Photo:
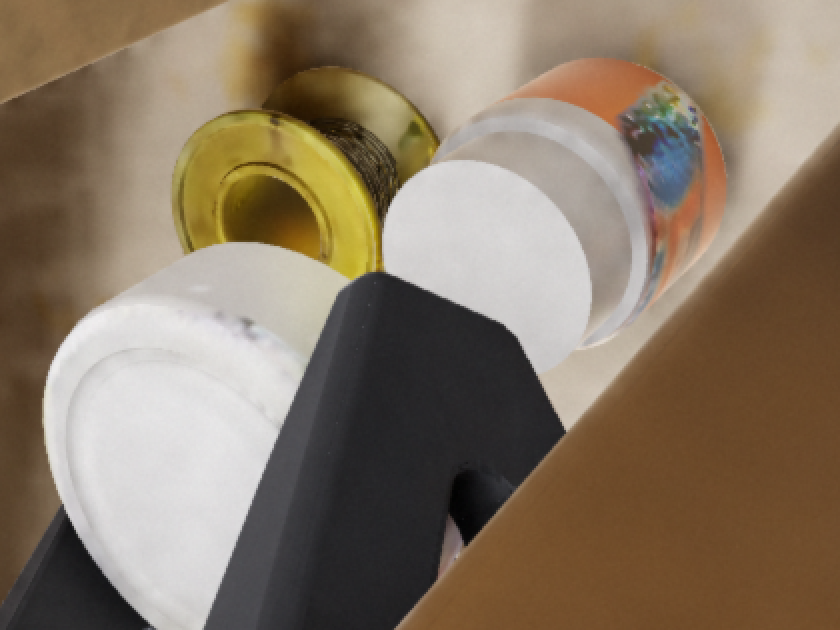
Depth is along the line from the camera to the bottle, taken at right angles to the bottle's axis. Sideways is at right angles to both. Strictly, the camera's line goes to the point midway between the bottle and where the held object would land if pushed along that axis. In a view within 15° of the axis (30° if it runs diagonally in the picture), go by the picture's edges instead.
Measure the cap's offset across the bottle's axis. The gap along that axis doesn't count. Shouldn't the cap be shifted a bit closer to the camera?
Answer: No
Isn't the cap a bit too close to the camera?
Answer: Yes
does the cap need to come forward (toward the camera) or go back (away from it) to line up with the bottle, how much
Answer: back, 8.5 mm
